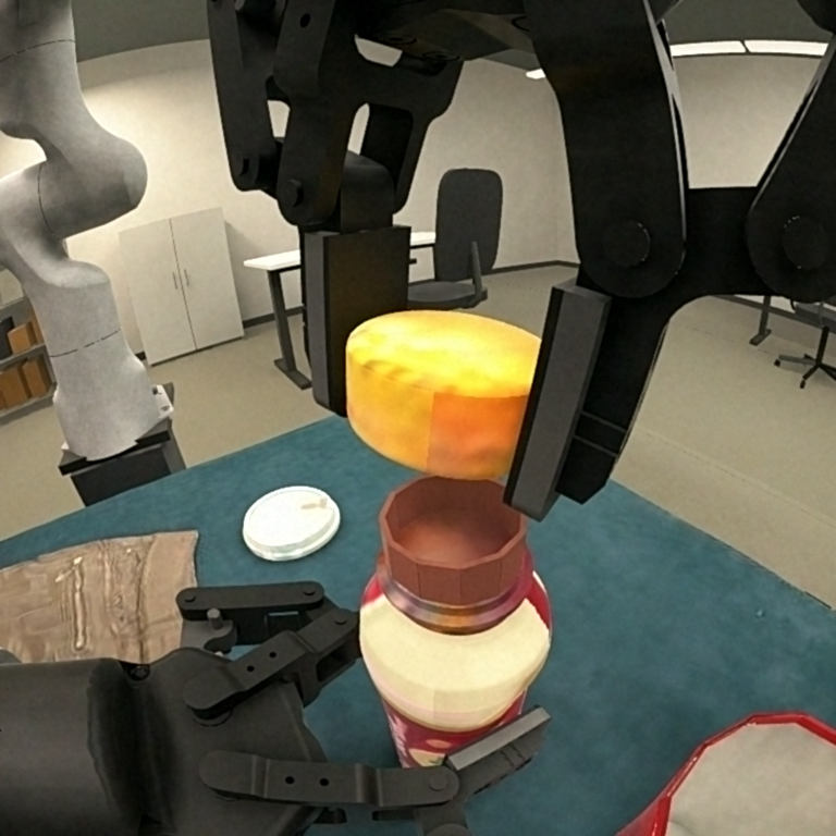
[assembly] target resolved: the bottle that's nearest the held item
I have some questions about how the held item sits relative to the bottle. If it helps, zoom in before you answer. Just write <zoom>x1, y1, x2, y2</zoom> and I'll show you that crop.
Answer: <zoom>240, 300, 580, 640</zoom>
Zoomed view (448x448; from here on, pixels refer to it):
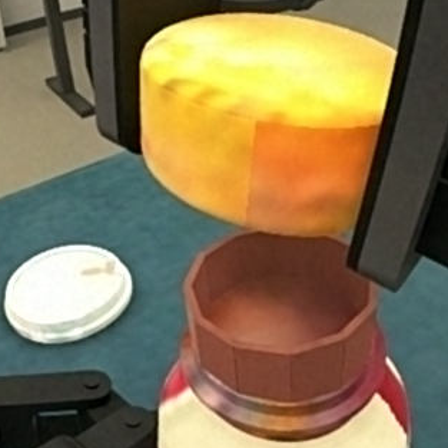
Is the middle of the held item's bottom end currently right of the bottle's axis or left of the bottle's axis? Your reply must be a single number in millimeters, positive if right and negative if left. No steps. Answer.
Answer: 0
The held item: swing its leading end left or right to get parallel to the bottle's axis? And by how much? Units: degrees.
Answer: 9° right
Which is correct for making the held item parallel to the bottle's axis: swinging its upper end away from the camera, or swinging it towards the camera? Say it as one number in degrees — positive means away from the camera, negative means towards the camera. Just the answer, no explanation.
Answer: +4
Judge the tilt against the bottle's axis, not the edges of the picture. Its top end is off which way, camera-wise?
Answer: Toward the camera.
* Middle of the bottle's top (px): (281,279)
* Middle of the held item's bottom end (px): (276,157)
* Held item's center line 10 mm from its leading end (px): (284,95)
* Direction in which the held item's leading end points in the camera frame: [-0.07, 0.84, 0.53]
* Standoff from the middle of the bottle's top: 23 mm
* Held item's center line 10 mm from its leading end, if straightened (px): (273,93)
